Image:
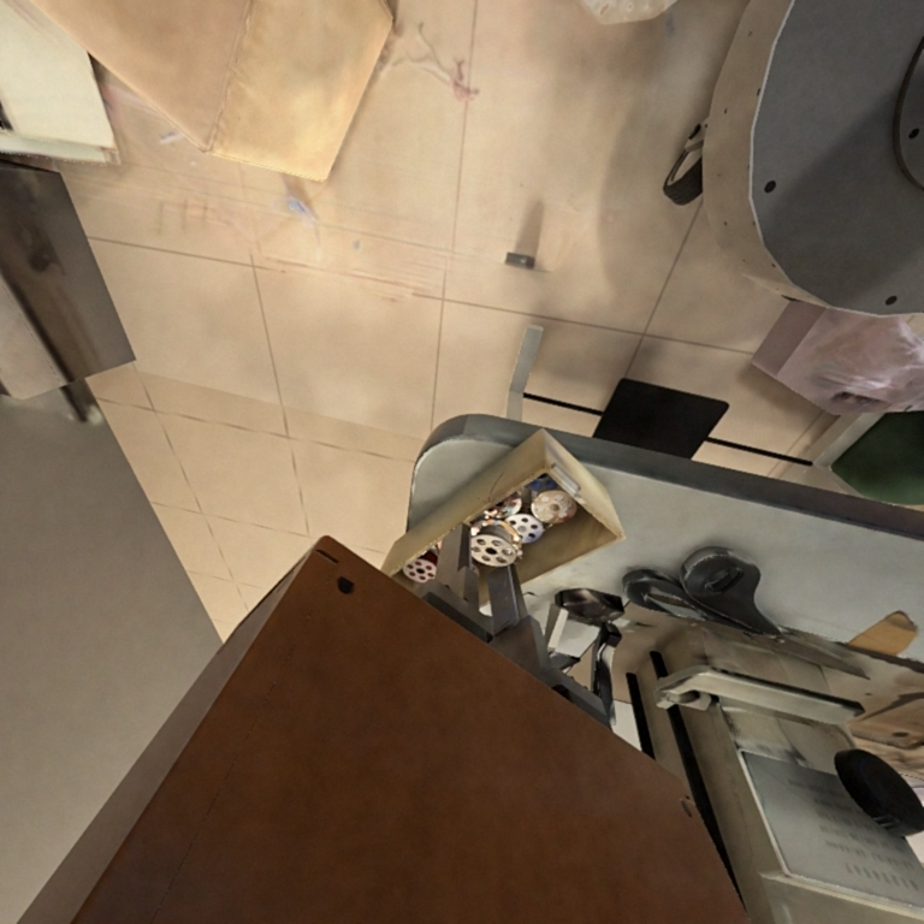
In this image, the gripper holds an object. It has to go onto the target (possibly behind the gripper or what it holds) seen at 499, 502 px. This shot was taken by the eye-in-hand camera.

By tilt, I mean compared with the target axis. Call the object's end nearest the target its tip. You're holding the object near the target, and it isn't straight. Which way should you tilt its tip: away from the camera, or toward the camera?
away
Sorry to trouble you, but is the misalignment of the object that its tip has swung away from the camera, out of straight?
No
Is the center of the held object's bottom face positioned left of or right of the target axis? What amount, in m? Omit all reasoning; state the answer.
left, 0.0005 m
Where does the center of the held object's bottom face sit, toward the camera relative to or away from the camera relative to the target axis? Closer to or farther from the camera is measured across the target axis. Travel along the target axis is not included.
toward
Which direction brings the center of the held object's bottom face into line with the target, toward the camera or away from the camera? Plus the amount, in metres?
away, 0.0020 m
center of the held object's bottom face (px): (495, 534)
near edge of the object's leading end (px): (496, 518)
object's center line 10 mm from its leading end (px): (491, 549)
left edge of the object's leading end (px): (471, 528)
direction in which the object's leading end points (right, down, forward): [0.27, -0.64, 0.72]
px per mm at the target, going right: 1.7
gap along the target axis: 0.0278 m
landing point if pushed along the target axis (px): (498, 499)
